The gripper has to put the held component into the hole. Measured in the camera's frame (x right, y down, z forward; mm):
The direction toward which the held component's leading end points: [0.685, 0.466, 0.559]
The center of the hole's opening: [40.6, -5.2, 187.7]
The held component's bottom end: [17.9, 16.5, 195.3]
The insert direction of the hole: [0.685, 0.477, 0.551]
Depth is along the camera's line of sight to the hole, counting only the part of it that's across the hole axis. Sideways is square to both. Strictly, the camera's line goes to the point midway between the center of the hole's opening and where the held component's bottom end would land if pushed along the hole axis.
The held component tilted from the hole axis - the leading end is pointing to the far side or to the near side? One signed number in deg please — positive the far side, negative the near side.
0.6
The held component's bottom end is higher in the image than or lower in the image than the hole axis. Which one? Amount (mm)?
lower, 31.4 mm
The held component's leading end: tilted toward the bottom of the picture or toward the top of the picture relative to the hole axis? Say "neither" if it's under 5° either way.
neither
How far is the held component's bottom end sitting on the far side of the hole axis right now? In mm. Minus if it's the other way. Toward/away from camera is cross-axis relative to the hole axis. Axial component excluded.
7.2
